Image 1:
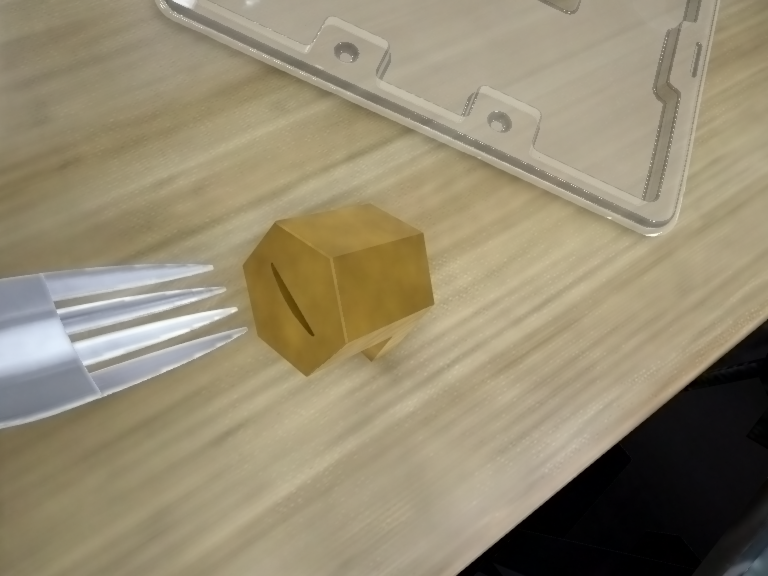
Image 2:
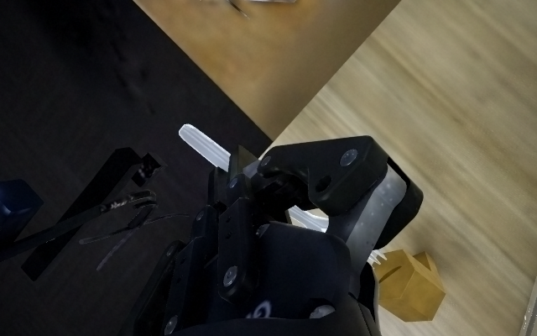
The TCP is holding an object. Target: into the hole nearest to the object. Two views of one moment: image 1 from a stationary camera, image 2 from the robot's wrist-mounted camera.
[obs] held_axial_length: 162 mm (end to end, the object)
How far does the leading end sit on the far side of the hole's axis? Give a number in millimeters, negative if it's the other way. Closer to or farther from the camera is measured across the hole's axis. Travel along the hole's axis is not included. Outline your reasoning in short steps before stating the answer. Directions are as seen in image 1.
Image 1: leading end at [231, 298], hole at [290, 301]
Image 2: leading end at [377, 266], hole at [388, 274]
Let g be the gap along the axis, d the offset away from image 1's camera, and s the offset downward in image 1
s ≈ -5.1 mm
In image 1 it looks 12.5 mm out along the axis: 0.8 g + 0.6 d + 0.01 s = 12.5
In image 2 it looks 0.2 mm across the axis (down is positive): -0.67 d + 0.75 s = 0.2
Solving: g = 20.2 mm, d = -6.0 mm
Final answer: -6.0
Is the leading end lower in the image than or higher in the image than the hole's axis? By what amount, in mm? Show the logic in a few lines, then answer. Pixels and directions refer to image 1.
Leading end at [231, 298], hole at [290, 301]
Gap along the axis ≈ 20.3 mm
Pushed straight in, it lands at [297, 278]
Its miss has a component of 19.5 px up in the image
Scale that way ≈ 3.79 px/mm
Offset = 19.5 / 3.79 = 5.1 mm
Final answer: Higher, 5.1 mm
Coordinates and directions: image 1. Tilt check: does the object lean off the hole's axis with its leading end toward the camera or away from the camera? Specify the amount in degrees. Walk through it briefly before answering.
If it were straight, the object would be seen about 58° from end-on
It's seen about 55° from end-on
Its tail end leans 58 - 55 = 3° toward the camera, so its leading end points away from the camera
Final answer: Away, 3°
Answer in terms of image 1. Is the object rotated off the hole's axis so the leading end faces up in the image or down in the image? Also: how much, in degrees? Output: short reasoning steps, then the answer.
Leading end at [231, 298]
30 mm back along its center line: [101, 330]
If it were straight, that would be at [99, 336]
The difference has a component of 5.1 px up in the image
At about 5.26 px/mm, that's 5.1 / 5.26 = 1.0 mm
Its tail end leans asin(1.0 / 30) = 2° that way, so its leading end points down in the image
Final answer: Down, 2°
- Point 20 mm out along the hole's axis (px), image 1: [226, 322]
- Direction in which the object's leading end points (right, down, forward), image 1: [0.61, -0.19, 0.77]
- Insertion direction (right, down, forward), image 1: [0.64, -0.24, 0.73]
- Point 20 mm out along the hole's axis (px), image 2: [370, 261]
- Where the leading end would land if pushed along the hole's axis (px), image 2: [395, 280]
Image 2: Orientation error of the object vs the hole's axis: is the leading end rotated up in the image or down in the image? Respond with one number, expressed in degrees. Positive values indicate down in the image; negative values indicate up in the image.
-1
